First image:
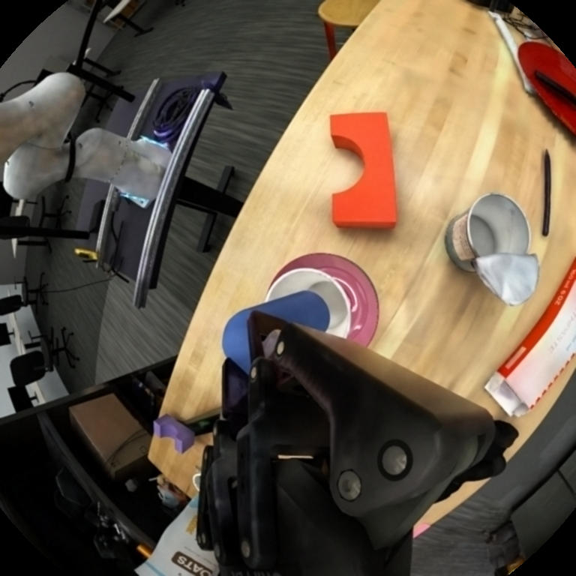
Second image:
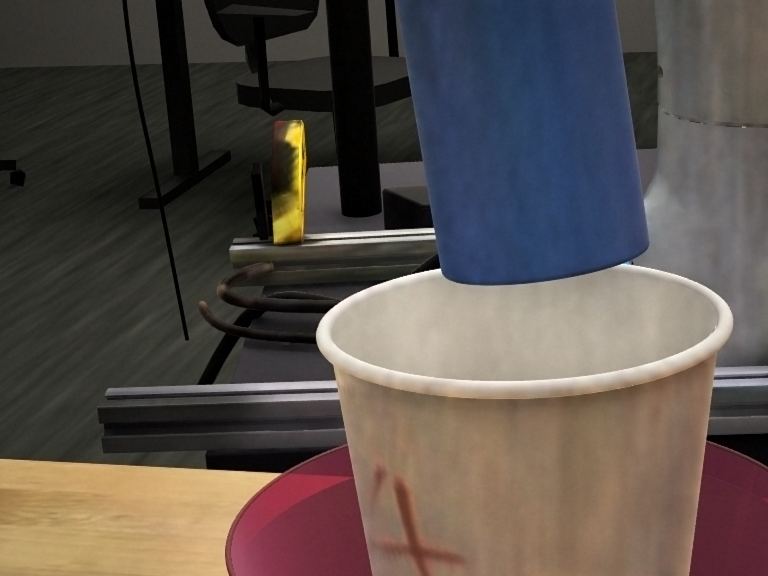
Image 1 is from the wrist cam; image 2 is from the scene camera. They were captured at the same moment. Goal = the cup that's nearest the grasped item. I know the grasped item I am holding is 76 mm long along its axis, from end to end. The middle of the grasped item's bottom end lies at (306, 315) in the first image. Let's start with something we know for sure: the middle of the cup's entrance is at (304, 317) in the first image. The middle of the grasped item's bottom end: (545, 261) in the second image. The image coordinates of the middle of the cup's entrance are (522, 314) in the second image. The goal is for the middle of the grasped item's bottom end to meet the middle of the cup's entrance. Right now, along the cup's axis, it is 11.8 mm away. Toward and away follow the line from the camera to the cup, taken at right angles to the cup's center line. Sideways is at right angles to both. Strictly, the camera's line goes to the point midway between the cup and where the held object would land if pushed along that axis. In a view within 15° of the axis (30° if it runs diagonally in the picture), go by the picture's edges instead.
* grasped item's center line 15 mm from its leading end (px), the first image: (298, 319)

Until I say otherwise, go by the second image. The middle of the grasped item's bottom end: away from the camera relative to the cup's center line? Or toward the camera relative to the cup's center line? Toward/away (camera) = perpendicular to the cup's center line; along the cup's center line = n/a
toward

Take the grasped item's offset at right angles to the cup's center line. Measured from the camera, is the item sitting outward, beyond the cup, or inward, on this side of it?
Inward

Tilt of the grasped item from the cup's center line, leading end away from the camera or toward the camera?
toward
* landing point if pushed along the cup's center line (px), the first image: (310, 313)
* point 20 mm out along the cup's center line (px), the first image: (297, 321)

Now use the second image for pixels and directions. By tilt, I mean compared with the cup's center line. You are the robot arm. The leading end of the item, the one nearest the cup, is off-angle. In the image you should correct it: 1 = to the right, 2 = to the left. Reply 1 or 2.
2

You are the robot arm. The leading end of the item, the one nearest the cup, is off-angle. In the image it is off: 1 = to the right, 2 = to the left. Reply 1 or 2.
1
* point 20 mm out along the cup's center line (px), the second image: (519, 216)
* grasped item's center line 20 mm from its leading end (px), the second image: (531, 158)
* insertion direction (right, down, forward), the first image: [0.34, -0.04, 0.94]
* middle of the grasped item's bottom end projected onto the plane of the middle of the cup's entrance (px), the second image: (547, 319)
